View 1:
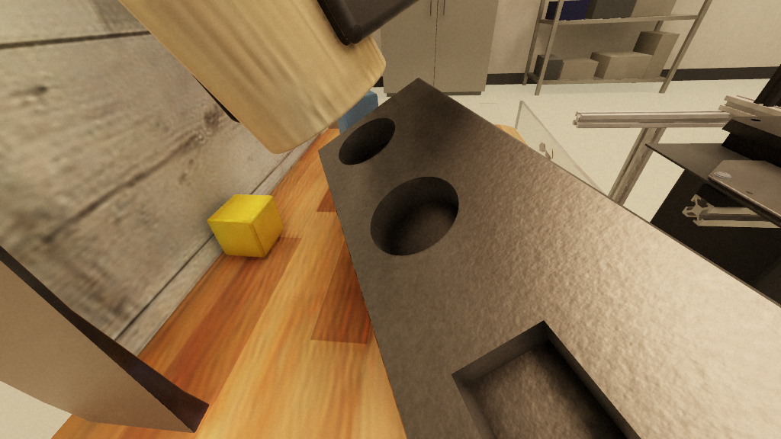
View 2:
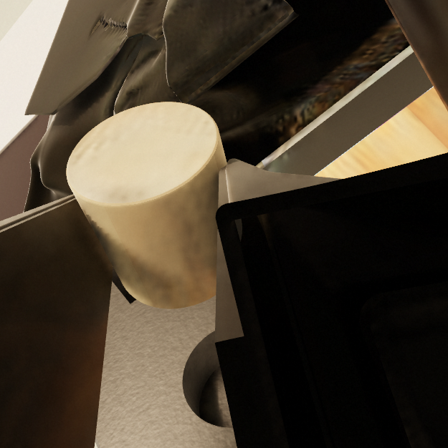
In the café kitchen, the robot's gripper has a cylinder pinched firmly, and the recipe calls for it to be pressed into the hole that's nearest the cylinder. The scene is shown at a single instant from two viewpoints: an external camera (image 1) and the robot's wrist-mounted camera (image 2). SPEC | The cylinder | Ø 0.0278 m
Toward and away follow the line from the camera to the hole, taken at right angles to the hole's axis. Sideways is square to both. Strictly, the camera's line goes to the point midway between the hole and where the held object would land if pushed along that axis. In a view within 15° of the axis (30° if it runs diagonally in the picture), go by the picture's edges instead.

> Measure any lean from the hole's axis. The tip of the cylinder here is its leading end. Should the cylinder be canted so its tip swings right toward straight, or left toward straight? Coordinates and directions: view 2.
Right
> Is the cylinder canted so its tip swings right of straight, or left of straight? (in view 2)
Left
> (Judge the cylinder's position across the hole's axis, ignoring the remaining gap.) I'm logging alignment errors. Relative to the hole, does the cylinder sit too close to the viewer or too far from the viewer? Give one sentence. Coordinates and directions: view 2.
It sits too far from the viewer.
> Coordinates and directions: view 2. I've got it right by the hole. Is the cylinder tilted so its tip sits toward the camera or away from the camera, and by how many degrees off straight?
Tip away from the camera, 7°
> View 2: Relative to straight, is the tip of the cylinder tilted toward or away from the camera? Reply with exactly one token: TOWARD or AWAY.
AWAY
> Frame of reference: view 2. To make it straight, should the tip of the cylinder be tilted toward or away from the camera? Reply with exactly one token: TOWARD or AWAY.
TOWARD
